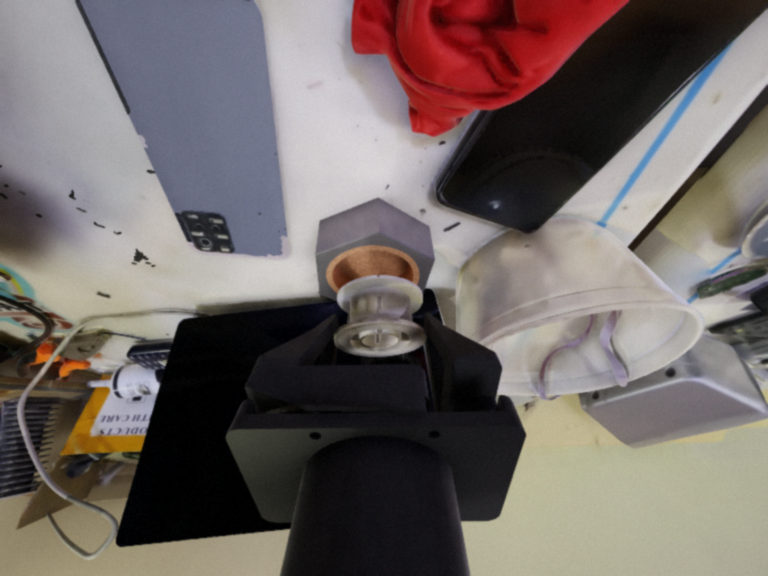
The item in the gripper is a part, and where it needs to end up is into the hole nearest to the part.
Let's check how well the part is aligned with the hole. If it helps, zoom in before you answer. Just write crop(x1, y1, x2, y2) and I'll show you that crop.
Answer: crop(300, 210, 470, 380)
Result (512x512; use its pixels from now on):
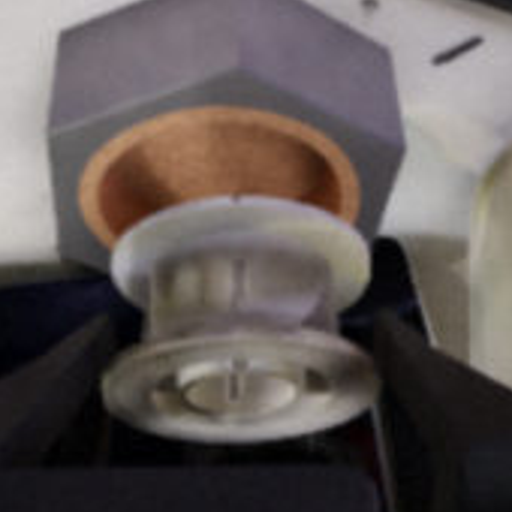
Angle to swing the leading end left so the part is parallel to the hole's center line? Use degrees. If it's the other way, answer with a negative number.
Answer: 1
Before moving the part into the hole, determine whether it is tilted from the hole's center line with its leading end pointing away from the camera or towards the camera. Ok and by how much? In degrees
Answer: towards, 5°
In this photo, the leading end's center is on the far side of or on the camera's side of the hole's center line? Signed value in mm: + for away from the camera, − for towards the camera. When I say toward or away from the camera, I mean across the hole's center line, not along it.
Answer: -3.1
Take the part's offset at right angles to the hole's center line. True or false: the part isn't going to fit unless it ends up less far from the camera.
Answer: False
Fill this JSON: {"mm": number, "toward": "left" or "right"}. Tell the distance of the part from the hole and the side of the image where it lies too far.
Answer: {"mm": 4.5, "toward": "right"}
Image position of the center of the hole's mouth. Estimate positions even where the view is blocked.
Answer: (222, 207)
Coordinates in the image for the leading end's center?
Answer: (243, 267)
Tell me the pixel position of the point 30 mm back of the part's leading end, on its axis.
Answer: (243, 394)
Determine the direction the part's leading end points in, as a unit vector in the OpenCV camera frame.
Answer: [-0.01, -0.85, 0.52]
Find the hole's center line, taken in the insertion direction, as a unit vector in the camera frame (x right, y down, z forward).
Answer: [-0.03, -0.80, 0.59]
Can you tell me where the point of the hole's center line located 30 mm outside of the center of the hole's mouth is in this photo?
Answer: (223, 314)
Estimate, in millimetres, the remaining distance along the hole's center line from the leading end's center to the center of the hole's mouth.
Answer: 19.7 mm
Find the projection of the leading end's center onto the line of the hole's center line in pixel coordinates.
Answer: (223, 275)
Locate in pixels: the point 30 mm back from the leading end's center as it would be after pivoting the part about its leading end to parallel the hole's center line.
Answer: (246, 388)
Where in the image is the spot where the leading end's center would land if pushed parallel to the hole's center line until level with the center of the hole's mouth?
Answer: (240, 198)
